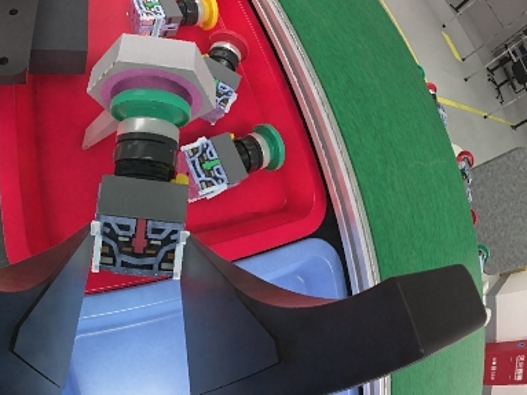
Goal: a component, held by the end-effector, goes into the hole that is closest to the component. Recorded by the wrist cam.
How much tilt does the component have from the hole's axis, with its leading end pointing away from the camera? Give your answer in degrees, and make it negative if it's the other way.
-8

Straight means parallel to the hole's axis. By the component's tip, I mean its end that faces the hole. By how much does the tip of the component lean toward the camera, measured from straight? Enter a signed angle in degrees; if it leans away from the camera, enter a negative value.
8°

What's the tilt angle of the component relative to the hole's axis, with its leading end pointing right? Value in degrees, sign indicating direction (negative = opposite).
-1

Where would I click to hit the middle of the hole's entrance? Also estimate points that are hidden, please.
(151, 100)

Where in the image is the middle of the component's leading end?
(151, 101)

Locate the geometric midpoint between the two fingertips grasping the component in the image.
(135, 233)

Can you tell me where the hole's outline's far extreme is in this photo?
(148, 119)

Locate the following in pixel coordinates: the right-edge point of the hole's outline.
(191, 105)

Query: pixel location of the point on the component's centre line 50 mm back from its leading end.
(140, 204)

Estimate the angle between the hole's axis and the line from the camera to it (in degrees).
57 degrees

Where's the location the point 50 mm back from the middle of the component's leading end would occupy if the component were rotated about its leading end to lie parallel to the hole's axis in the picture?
(139, 201)

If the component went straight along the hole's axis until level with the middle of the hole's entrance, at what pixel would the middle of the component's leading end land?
(152, 96)
